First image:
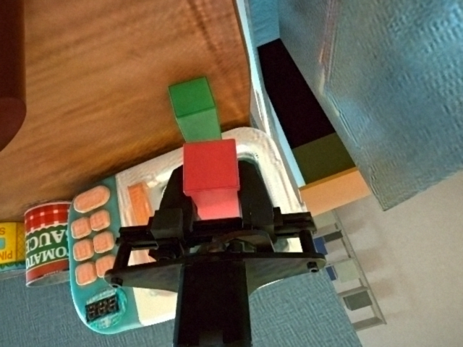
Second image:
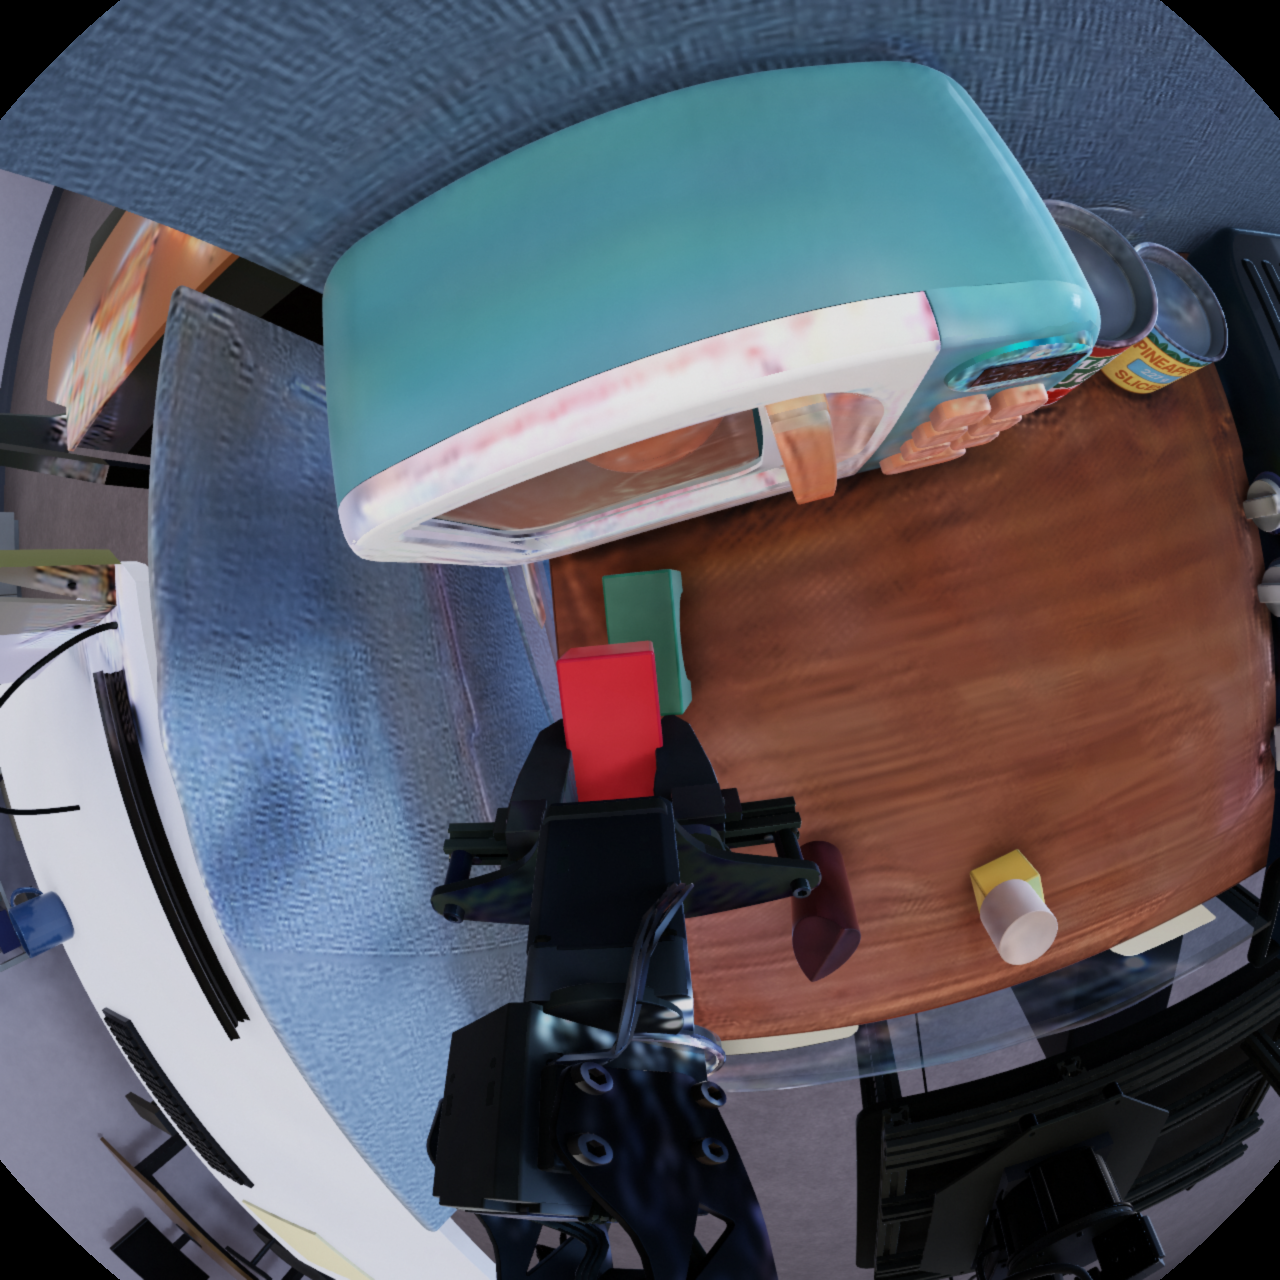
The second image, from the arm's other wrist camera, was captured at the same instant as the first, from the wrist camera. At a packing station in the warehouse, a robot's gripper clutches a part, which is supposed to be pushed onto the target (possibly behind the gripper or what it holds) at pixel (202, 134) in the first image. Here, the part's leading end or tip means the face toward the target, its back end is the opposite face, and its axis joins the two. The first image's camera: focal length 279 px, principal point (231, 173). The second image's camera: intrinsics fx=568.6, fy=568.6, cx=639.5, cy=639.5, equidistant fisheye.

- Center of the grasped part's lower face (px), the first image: (215, 163)
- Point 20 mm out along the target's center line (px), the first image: (209, 156)
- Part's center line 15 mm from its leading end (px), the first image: (216, 184)
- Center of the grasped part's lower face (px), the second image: (618, 727)
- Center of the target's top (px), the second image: (642, 645)
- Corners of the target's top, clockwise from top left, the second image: (600, 575), (671, 567), (684, 715), (614, 719)
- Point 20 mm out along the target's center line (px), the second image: (630, 650)
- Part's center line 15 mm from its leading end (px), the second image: (617, 738)
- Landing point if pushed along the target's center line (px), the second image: (641, 705)
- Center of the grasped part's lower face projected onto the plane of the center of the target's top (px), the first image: (200, 115)

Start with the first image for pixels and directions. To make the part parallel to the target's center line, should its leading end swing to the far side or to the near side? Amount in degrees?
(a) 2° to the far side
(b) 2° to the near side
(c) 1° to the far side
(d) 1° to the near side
b

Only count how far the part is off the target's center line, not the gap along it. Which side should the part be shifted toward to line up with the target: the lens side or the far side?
the far side

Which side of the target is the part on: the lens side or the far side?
the lens side
